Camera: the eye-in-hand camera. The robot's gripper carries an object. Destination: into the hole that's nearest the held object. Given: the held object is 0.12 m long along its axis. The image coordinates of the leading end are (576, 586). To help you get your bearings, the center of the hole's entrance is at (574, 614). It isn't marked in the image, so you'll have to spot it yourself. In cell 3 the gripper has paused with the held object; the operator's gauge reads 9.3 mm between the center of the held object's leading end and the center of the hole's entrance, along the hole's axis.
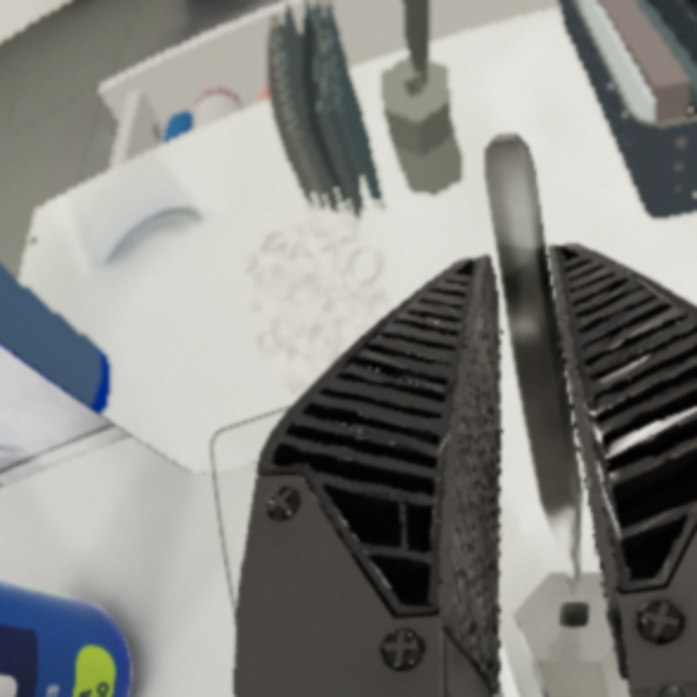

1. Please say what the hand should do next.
Move the object 2.3 mm left and 2.4 mm closer to the camera. Then slide it straight in.

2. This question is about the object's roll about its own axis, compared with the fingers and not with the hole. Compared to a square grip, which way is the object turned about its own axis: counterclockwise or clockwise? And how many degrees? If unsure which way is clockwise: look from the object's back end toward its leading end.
Unclear from this view: somewhere between 23 degrees clockwise and 6 degrees counterclockwise. I'd look again from closer, or from another side.

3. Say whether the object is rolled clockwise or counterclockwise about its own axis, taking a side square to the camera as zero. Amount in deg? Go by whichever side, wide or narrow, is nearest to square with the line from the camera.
Can't tell exactly from this view: somewhere between 29 degrees clockwise and 0 degrees. I'd look again from closer, or from another side.

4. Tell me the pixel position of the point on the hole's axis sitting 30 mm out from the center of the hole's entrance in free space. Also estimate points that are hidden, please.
(558, 546)

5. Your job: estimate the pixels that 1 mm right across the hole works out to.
3.7

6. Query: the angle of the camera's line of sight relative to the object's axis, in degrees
35 degrees

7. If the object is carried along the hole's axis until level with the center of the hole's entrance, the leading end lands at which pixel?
(580, 606)
